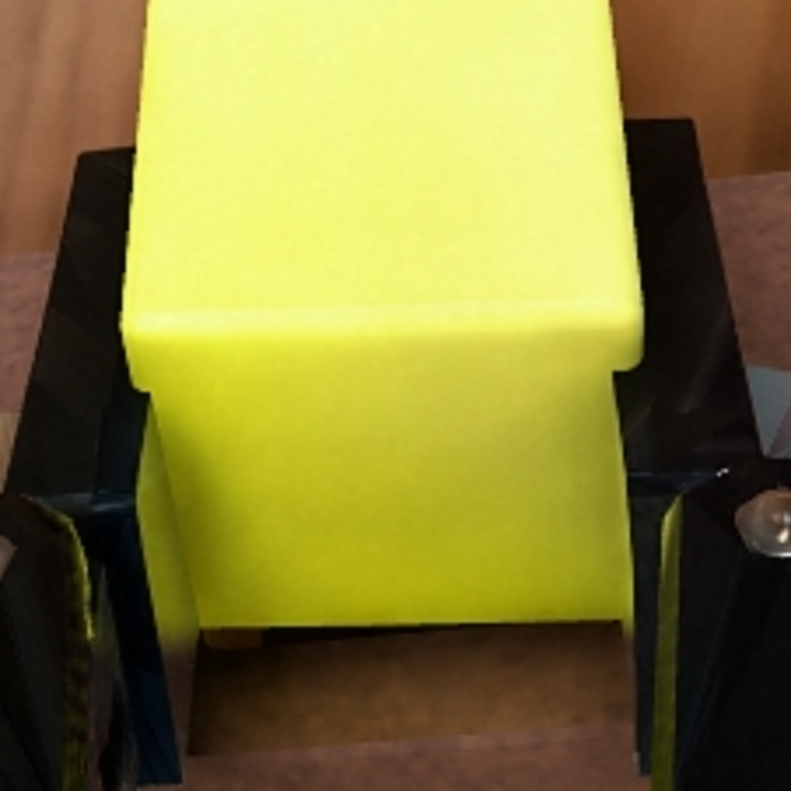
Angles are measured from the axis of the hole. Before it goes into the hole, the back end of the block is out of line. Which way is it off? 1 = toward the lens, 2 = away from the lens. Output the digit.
1
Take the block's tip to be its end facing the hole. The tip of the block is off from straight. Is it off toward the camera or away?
away
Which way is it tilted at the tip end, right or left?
left
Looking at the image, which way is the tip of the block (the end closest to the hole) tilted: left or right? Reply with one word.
left
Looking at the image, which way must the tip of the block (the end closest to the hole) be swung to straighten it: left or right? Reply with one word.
right
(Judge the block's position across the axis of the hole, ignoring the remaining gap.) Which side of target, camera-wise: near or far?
Near.
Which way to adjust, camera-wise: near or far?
Far.
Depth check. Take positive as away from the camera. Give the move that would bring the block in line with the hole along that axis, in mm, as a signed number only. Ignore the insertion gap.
+3.5
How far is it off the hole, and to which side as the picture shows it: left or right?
2.3 mm to the left
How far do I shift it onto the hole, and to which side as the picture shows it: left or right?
2.3 mm to the right
